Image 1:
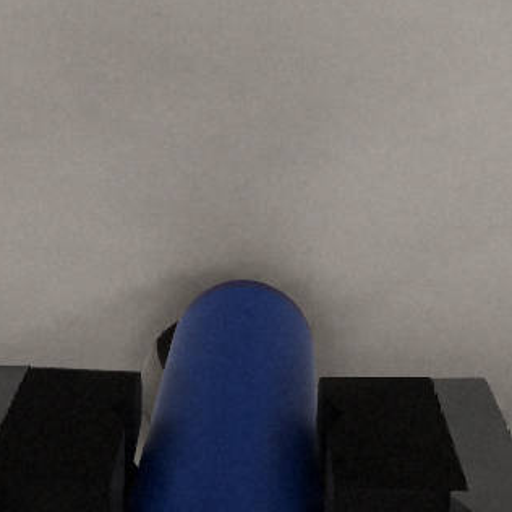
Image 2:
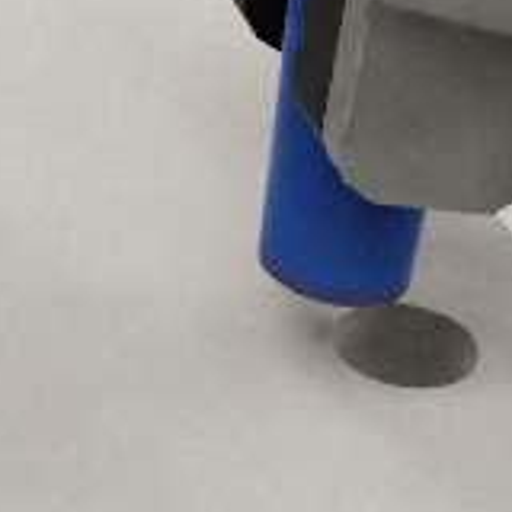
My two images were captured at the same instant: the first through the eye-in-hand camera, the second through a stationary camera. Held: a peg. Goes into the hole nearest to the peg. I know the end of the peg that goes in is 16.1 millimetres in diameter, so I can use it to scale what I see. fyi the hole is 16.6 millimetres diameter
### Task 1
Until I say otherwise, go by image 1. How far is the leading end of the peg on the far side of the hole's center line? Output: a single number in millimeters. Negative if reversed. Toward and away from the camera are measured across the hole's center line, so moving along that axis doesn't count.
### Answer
-8
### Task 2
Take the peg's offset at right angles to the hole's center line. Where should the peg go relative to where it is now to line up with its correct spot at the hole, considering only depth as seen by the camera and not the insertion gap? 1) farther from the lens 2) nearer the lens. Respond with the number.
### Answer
1
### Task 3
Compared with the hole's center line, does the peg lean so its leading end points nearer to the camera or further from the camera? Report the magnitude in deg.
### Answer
nearer, 3.6 deg
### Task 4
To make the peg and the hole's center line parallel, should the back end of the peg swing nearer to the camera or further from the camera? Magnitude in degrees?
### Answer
nearer, 3.6 deg
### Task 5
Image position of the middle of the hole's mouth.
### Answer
[209, 386]
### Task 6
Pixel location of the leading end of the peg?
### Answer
[243, 350]
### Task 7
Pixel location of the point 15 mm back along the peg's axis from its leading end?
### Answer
[236, 424]
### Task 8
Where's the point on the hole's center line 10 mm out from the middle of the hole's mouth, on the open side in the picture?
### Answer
[201, 427]
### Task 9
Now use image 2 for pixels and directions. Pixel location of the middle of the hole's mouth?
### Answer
[407, 343]
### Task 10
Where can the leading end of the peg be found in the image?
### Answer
[335, 269]
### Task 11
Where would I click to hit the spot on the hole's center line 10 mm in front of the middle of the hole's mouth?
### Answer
[416, 274]
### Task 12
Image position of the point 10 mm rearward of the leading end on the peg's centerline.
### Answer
[348, 192]
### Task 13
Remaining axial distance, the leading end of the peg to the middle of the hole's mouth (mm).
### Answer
8 mm
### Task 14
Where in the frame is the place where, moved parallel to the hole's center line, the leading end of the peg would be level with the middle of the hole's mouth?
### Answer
[331, 325]
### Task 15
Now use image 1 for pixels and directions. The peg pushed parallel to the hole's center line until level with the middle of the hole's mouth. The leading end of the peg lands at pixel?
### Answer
[246, 323]
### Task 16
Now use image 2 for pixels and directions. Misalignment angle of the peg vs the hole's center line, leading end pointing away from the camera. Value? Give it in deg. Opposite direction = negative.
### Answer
-1.5
